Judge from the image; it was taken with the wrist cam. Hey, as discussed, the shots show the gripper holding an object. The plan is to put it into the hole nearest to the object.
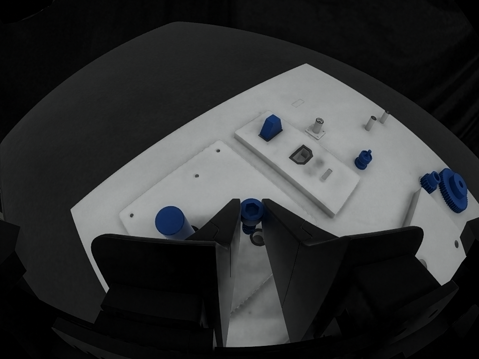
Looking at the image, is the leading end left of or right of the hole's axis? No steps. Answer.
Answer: left

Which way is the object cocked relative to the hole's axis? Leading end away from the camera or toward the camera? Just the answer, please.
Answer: toward

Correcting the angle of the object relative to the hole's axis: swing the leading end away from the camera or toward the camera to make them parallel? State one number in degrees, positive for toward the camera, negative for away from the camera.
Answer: -3

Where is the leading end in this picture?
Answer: (248, 228)

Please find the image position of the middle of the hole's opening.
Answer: (259, 237)

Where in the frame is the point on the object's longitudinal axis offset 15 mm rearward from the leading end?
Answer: (250, 219)

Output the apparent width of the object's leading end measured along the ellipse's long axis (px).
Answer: 13

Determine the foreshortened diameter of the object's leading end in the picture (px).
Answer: 12

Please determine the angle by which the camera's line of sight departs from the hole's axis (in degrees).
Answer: 16

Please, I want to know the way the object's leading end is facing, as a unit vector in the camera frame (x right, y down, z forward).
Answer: [-0.02, 0.56, 0.83]

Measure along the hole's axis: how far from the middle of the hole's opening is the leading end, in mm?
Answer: 13.6 mm

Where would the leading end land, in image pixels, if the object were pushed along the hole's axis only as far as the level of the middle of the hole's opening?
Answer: (247, 234)
